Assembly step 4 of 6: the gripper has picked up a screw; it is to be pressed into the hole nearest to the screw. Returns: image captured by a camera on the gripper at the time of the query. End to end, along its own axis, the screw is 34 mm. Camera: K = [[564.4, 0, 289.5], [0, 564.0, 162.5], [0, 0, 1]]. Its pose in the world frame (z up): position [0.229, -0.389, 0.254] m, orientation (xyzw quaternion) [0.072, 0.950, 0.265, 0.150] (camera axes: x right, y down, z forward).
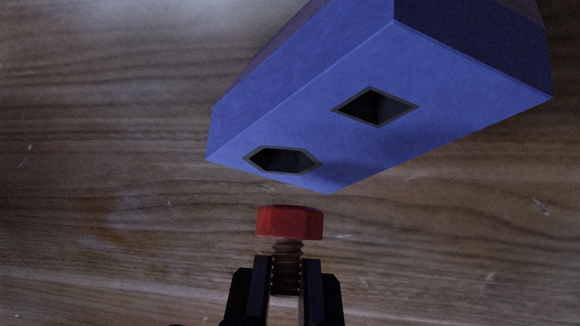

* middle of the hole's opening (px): (282, 161)
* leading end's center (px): (291, 206)
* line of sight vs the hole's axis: 67°
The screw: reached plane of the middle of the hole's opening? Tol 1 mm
no
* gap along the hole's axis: 18.3 mm
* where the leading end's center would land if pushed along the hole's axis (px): (294, 162)
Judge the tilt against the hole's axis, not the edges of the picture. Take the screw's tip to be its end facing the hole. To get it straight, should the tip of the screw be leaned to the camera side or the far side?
Lean it 14° to the far side.
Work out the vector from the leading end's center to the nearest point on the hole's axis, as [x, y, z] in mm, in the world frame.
[4.5, -1.2, 0.9]
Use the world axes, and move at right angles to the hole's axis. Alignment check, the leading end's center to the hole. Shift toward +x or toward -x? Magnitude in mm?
+x, 4.5 mm
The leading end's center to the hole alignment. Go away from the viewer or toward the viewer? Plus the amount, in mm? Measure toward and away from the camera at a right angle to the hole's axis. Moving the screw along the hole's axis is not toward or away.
away, 0.2 mm
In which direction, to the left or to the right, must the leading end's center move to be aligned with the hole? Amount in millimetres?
left, 4.8 mm
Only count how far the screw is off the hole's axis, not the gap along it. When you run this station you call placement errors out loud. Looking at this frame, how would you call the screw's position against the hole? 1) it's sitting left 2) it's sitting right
2
